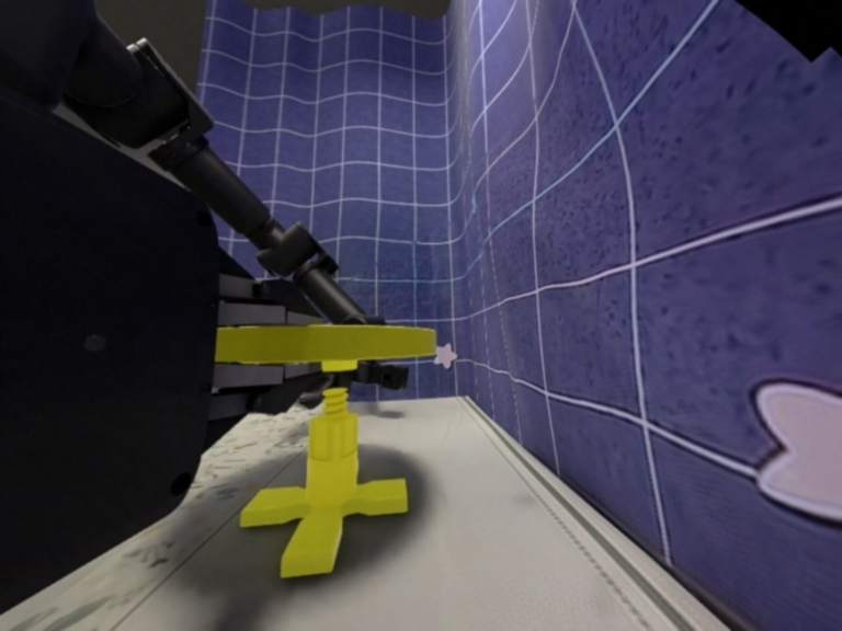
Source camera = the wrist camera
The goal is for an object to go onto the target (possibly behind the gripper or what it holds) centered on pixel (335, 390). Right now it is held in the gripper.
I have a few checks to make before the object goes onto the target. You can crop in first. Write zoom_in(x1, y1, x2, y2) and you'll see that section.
zoom_in(280, 300, 390, 410)
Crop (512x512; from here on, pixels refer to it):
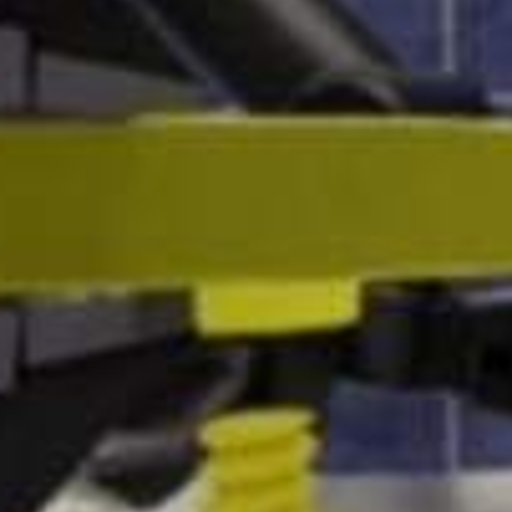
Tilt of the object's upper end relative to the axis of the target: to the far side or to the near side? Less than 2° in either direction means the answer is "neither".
neither
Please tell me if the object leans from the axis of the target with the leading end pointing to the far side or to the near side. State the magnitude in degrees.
Far side, 0.2°
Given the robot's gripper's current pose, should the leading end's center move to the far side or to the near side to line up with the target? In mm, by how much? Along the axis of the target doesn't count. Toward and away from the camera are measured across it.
Hard to tell from this view: somewhere between 15 mm to the near side and 11 mm to the far side. A closer look or another angle would help.
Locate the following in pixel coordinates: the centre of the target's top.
(260, 419)
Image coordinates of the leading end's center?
(253, 323)
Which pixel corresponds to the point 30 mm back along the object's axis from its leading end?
(256, 174)
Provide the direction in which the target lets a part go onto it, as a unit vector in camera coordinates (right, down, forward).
[0.01, 0.99, -0.13]
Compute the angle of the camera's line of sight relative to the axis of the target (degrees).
81.2°
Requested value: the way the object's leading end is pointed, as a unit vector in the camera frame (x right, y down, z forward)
[0.02, 0.99, -0.12]
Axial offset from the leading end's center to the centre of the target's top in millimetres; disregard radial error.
18 mm
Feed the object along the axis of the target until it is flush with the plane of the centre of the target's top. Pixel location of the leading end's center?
(250, 413)
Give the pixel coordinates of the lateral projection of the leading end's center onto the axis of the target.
(263, 326)
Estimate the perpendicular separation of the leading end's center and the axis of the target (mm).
9 mm
